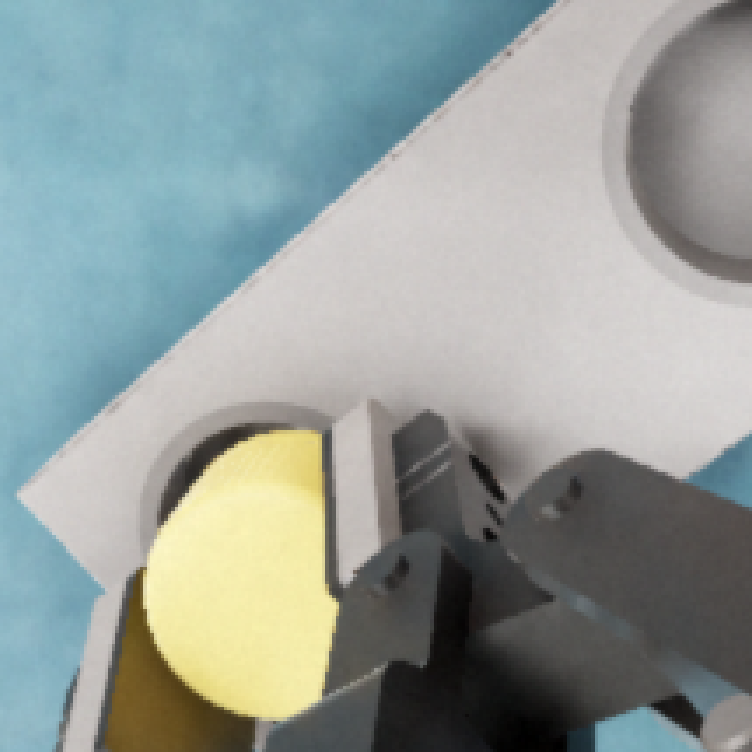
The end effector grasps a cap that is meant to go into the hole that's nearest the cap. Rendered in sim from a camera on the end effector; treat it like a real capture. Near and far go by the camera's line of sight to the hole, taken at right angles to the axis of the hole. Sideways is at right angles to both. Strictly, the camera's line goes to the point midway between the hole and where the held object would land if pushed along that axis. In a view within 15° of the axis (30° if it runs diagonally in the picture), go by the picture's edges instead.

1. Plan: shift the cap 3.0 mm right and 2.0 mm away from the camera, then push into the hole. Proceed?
Not yet. That move goes the wrong way. Tilt the cap's tail end 4° away from the camera, pivoting on its leading end. Move the cap 3.0 mm left and 2.0 mm away from the camera. Then guide it straight in.
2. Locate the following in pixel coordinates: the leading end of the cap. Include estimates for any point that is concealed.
(299, 548)
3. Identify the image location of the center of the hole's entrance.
(276, 539)
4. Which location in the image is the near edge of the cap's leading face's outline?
(358, 448)
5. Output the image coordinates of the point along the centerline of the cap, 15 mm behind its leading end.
(274, 590)
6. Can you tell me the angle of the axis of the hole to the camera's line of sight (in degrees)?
26
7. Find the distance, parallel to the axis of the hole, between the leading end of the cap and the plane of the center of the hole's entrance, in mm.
3.0 mm
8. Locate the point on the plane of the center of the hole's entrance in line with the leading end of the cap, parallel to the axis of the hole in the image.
(304, 539)
